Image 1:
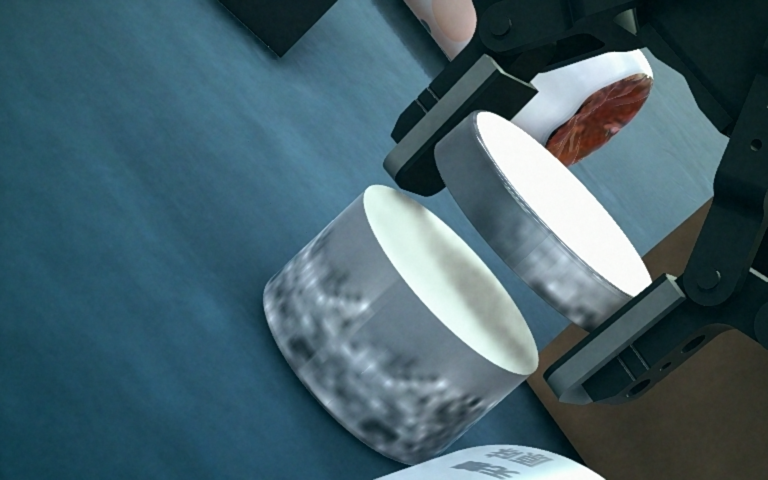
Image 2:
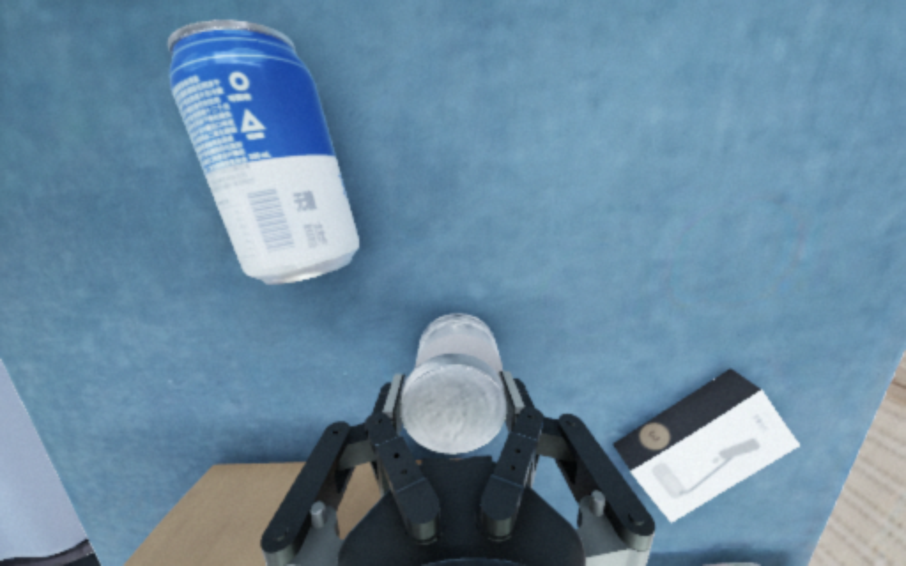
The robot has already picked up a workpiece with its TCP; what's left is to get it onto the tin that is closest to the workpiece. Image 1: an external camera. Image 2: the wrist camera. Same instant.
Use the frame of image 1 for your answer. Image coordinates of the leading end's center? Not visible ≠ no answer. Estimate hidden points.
(527,238)

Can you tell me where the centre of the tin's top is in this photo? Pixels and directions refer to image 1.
(452,277)

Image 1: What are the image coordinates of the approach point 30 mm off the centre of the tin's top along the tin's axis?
(544,194)

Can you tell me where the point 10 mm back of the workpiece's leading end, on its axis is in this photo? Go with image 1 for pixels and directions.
(558,210)

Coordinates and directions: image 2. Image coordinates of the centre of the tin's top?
(458,374)

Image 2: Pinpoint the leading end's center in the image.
(453,398)

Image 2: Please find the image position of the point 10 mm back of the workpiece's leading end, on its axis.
(453,409)

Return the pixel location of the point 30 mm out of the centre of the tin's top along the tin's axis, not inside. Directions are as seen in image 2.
(460,404)

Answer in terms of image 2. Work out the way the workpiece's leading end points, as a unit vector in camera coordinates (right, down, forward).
[-0.03, -0.29, 0.96]

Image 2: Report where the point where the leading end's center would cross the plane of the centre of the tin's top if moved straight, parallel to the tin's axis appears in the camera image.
(452,379)

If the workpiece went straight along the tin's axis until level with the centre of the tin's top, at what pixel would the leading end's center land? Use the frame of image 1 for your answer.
(468,292)

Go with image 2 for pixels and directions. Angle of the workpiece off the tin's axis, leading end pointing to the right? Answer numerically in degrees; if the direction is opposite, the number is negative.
-1

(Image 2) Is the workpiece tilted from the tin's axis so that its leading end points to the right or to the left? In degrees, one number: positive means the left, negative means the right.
+1

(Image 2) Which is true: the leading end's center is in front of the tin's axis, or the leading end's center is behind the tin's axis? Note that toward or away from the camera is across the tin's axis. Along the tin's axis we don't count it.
Behind

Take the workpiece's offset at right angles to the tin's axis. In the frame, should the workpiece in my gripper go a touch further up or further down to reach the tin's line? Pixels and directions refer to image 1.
up

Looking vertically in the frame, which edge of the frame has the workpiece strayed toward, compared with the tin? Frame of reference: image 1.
The bottom edge

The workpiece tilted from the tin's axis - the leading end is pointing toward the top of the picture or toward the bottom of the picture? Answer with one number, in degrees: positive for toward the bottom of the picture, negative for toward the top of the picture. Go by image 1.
+1
